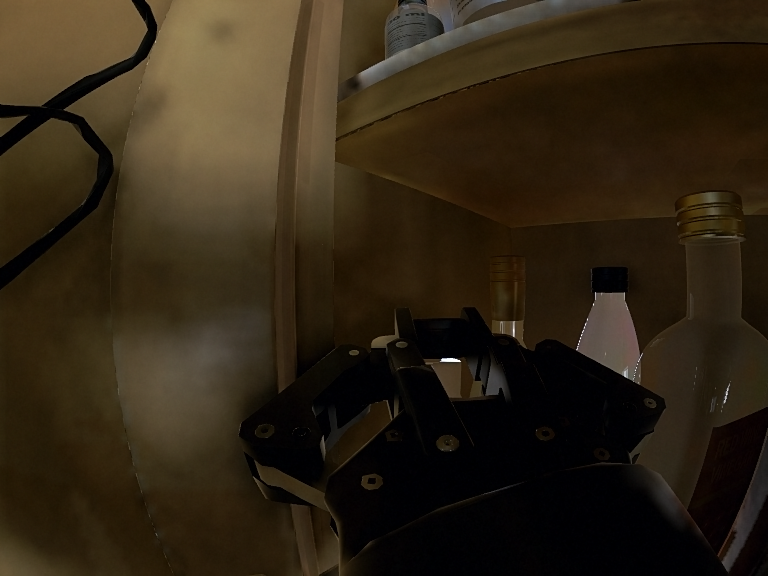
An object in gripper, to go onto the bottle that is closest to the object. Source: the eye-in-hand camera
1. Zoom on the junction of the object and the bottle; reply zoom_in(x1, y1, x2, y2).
zoom_in(380, 300, 480, 400)
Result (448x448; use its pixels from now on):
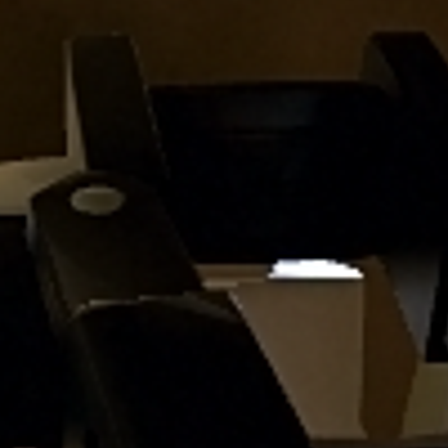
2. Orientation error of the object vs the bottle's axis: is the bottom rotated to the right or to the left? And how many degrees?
1 degree right
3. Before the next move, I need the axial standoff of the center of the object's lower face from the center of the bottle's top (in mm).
2.6
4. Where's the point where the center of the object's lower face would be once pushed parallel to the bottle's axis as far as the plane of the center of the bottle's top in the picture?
(256, 278)
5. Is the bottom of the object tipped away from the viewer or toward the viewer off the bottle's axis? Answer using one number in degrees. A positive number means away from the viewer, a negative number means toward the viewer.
-8
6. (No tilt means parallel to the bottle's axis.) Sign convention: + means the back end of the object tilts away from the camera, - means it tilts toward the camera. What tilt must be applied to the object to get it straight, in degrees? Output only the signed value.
-8
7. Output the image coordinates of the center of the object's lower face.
(256, 255)
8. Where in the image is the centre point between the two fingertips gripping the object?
(245, 114)
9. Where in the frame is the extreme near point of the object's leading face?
(256, 265)
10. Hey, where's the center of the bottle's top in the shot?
(253, 278)
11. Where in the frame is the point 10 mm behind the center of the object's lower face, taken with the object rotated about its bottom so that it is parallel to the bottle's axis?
(257, 167)
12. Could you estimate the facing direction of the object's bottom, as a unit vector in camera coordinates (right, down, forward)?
[0.00, 0.99, -0.14]
